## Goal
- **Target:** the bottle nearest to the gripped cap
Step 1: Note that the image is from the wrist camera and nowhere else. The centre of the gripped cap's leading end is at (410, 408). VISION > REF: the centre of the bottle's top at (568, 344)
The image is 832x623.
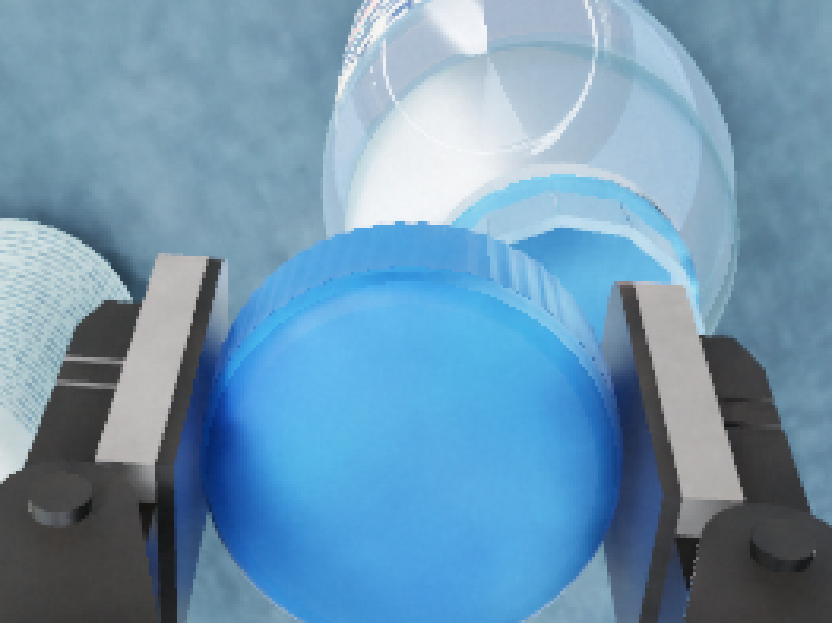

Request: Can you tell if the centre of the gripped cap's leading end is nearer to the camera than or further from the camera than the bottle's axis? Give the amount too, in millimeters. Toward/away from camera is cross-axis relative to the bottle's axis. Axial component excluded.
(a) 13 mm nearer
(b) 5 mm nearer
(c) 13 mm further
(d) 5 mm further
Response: a
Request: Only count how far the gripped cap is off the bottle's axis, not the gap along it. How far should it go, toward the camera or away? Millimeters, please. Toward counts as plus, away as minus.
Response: -13 mm
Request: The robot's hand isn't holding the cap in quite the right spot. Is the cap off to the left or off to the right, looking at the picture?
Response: It's off to the left.
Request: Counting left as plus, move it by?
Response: -19 mm
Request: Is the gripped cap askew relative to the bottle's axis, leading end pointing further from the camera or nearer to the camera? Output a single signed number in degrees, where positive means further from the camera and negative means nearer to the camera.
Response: -1
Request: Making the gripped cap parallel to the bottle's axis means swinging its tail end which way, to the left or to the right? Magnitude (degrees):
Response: right, 1°
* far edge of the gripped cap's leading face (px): (443, 580)
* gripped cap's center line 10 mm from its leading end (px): (410, 451)
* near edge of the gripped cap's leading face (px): (373, 222)
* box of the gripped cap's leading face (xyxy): [212, 219, 609, 581]
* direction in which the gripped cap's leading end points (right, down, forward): [0.06, -0.36, 0.93]
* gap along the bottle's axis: 42 mm
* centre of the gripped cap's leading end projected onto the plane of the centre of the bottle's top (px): (406, 277)
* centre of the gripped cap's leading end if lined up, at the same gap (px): (611, 490)
